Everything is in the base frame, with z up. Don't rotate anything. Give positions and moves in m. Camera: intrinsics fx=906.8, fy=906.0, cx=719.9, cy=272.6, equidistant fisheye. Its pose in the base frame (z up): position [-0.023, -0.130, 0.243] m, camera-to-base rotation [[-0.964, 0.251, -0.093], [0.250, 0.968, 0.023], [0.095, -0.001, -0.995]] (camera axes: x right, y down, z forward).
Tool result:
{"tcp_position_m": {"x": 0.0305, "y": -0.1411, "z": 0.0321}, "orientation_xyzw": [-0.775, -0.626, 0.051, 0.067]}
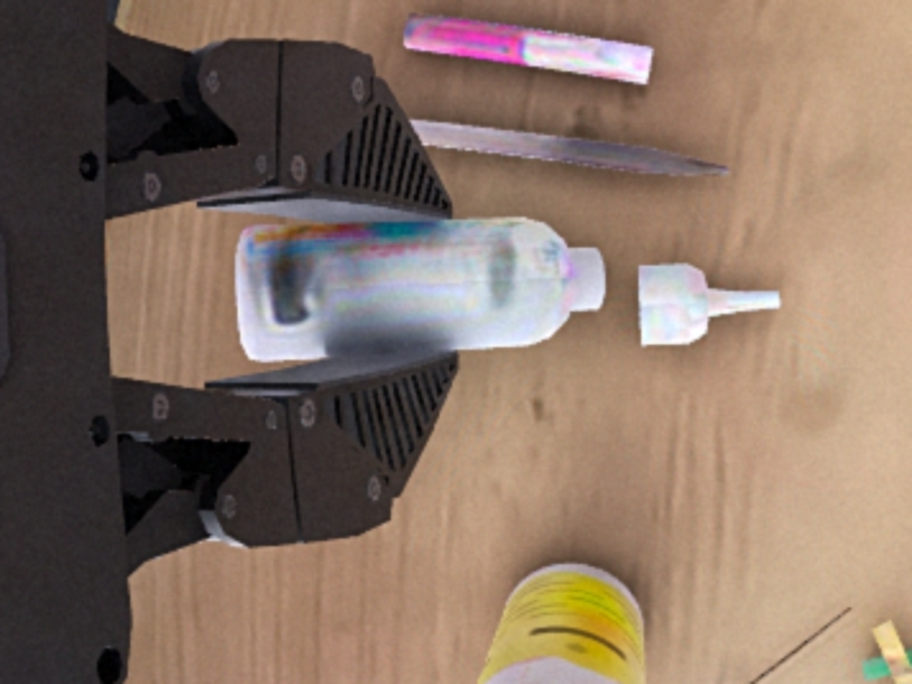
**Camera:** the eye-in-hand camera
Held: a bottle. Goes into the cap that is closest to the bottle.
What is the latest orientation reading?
[-0.775, -0.626, 0.051, 0.067]
